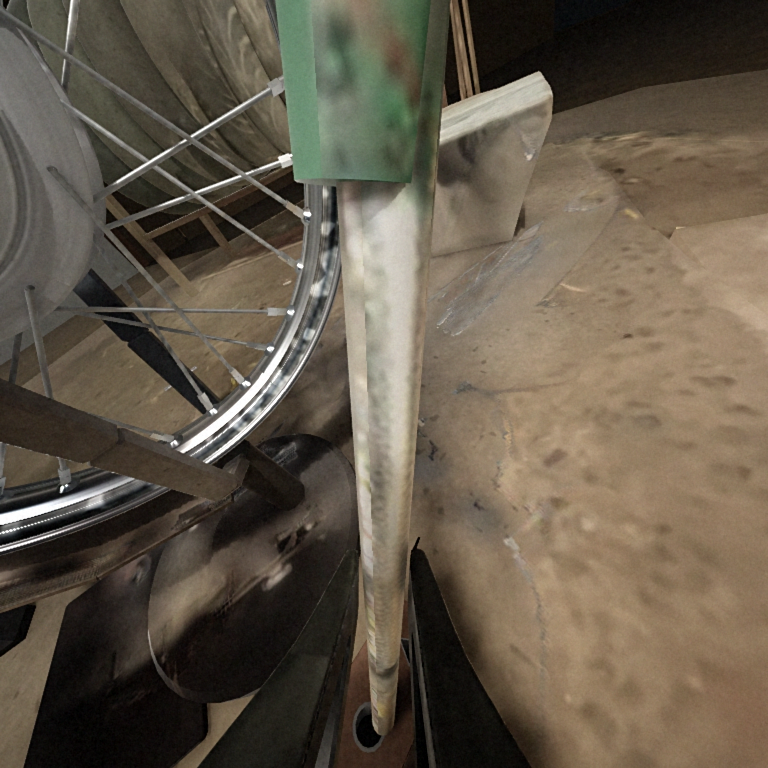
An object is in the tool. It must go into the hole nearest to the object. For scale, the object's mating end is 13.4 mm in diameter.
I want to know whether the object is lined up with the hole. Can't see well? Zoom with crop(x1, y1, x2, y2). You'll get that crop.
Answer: crop(330, 658, 440, 768)
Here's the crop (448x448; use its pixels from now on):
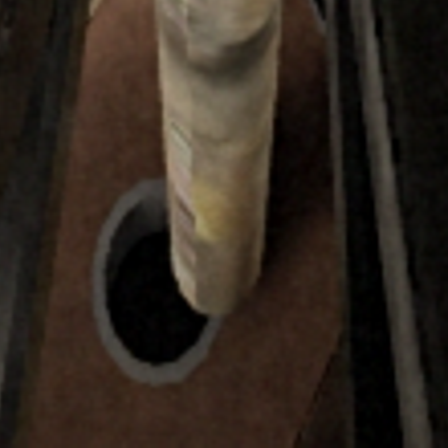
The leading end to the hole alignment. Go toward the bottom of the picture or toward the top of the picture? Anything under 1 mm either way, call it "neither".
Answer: down
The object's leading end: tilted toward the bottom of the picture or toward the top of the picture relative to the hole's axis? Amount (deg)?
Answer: down, 1°
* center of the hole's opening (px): [159, 276]
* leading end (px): [217, 246]
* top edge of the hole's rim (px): [162, 192]
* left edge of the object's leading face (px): [171, 246]
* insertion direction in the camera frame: [-0.01, 0.85, 0.52]
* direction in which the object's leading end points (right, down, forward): [-0.01, 0.86, 0.51]
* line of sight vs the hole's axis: 9°
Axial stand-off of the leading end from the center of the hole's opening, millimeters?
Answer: Unclear from nearly end-on: about 0 to 19 mm. A side view would settle it.
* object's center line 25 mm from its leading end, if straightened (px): [219, 201]
